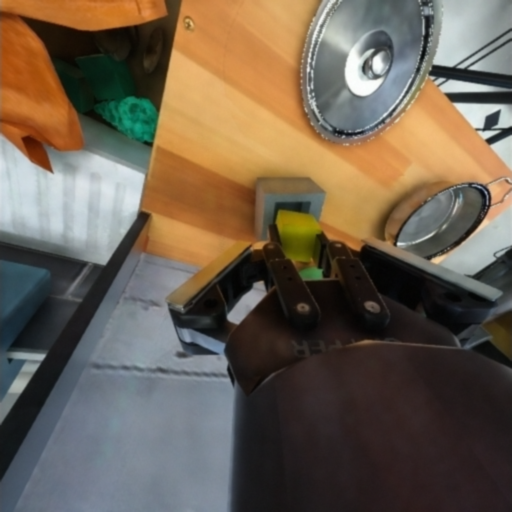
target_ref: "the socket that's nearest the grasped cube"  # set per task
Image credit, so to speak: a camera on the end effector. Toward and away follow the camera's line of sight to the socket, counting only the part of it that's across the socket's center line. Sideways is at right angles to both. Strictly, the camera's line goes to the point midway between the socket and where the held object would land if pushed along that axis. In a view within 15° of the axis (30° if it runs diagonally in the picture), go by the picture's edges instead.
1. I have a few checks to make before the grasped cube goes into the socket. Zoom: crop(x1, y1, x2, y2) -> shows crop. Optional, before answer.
crop(220, 170, 320, 270)
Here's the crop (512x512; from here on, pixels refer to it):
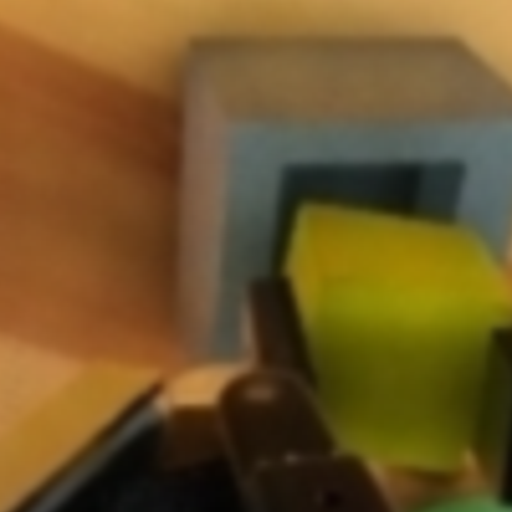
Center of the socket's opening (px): (361, 249)
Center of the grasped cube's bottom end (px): (364, 295)
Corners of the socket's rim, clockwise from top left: (281, 164), (467, 160), (431, 324), (263, 331)
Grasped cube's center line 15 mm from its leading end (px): (379, 336)
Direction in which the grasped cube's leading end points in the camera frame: [-0.01, -0.55, 0.84]
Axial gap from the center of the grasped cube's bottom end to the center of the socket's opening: 4 mm
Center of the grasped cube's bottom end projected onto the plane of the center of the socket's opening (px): (358, 284)

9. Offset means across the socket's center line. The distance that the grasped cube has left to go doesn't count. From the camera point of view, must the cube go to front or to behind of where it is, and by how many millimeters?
To front, 6 mm

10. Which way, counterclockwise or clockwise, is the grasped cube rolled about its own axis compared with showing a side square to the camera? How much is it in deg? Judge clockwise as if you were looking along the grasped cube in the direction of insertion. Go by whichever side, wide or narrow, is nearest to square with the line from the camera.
33 degrees clockwise

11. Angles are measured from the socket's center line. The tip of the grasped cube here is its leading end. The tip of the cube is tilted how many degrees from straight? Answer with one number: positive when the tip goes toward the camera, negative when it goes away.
-8°

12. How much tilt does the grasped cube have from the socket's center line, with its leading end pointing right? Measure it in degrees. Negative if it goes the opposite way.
4

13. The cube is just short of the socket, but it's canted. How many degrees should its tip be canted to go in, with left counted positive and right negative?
+4°

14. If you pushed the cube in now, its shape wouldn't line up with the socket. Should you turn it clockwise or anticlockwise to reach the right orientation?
Turn it anticlockwise.

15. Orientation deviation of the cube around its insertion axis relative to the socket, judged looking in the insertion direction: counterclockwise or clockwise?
clockwise
